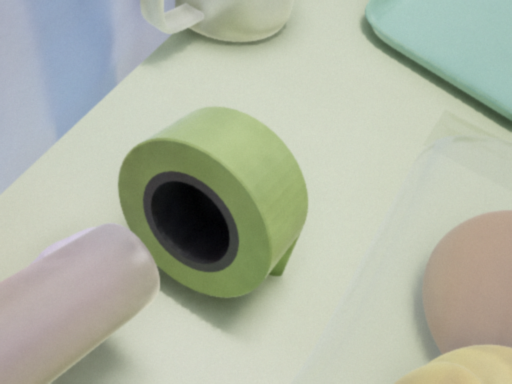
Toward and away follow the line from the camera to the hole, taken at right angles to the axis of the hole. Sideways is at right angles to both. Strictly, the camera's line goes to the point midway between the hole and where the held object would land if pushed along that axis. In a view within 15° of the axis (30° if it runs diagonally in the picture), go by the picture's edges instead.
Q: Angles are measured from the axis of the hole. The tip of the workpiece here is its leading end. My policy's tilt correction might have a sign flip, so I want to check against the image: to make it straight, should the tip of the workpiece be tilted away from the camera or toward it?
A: The tip should be tilted away from the camera.
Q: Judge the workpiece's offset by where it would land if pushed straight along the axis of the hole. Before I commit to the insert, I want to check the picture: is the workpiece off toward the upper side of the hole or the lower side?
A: It's off toward the upper side in the picture.
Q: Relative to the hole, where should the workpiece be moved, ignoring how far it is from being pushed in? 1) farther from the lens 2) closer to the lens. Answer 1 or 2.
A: 2
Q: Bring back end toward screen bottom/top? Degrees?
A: Toward screen bottom, 6°
